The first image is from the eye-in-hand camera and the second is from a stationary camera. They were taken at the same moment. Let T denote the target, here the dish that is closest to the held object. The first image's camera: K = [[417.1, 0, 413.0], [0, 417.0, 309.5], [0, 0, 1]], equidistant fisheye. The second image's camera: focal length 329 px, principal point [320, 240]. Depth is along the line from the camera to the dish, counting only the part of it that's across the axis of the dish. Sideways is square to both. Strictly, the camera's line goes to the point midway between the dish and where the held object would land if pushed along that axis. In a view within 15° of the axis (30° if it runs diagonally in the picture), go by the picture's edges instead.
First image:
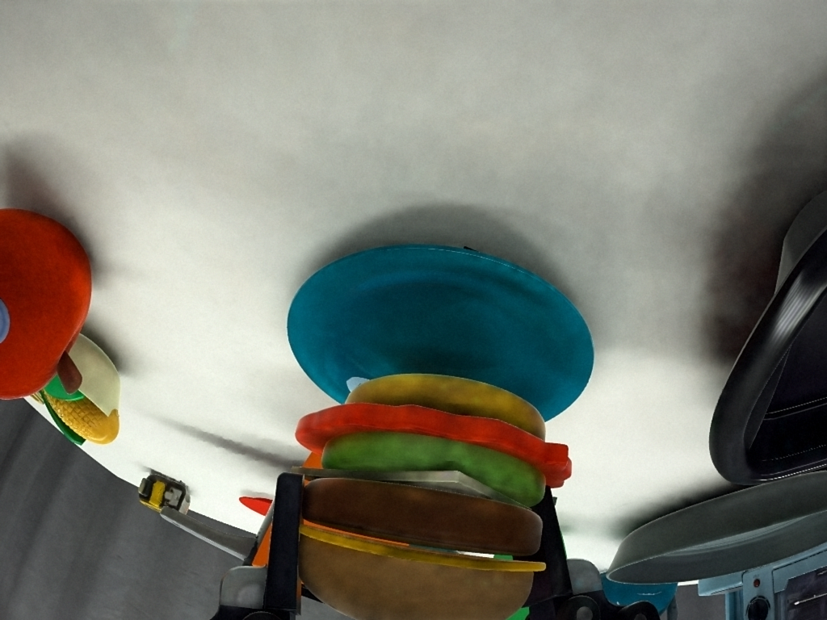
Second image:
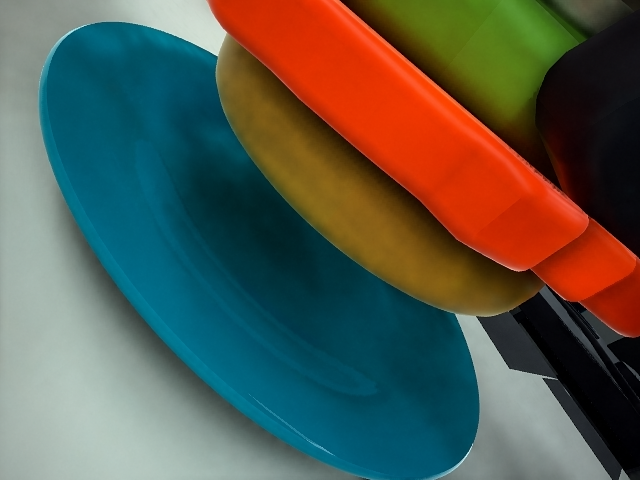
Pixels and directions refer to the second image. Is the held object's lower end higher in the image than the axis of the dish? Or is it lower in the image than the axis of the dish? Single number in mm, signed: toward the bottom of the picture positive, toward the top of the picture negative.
1.2
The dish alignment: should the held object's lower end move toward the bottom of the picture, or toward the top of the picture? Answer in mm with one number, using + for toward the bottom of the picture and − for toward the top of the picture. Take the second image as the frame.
-1.2
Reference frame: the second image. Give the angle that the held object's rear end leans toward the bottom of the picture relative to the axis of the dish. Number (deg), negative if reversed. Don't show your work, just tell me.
-5.9
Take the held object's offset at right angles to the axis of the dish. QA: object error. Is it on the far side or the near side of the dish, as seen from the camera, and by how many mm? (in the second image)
Near side, 6.3 mm
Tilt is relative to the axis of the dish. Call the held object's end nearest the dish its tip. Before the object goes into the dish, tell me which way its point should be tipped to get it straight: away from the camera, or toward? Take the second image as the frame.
Toward
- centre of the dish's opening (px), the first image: [435, 370]
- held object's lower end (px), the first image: [445, 412]
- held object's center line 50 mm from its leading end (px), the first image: [417, 575]
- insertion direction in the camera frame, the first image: [0.18, -0.72, 0.67]
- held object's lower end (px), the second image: [369, 177]
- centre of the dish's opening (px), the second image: [327, 208]
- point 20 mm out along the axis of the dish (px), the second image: [399, 142]
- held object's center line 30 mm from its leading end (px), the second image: [512, 18]
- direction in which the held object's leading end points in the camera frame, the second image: [-0.58, 0.63, 0.52]
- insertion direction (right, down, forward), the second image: [-0.69, 0.60, 0.41]
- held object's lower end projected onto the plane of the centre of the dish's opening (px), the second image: [323, 219]
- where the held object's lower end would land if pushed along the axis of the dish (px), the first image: [450, 379]
